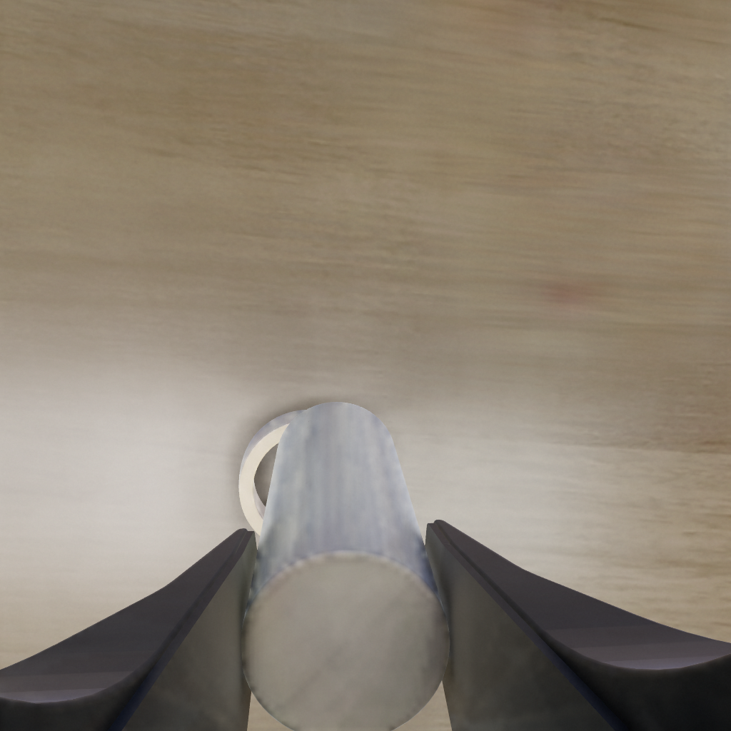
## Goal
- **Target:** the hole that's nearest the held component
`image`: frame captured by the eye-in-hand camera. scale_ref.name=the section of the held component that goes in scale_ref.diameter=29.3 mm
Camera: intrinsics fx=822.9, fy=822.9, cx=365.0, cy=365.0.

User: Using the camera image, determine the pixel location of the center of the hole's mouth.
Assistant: [309, 487]

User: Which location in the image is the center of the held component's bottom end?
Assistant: [336, 459]

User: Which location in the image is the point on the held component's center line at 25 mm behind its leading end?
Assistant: [338, 494]

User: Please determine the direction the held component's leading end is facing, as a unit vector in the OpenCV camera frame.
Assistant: [-0.05, -0.19, 0.98]

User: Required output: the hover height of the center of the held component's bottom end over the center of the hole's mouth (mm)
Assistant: 35.8

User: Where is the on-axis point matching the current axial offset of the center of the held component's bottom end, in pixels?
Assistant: [317, 531]

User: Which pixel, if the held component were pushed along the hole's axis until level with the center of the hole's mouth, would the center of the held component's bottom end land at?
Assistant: [325, 425]

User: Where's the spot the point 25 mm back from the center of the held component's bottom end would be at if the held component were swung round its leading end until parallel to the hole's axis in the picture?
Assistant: [346, 490]

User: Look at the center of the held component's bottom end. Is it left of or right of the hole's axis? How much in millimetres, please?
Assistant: 8.8 mm right

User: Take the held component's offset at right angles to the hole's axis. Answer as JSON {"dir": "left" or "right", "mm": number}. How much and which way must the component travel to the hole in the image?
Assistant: {"dir": "left", "mm": 8.8}

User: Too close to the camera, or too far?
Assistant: Too close.

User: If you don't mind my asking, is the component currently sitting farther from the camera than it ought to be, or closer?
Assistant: closer

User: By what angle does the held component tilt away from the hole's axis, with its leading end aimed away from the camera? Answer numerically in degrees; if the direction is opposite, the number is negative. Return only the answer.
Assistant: -1

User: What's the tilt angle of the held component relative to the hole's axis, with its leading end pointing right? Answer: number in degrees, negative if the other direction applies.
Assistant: 4
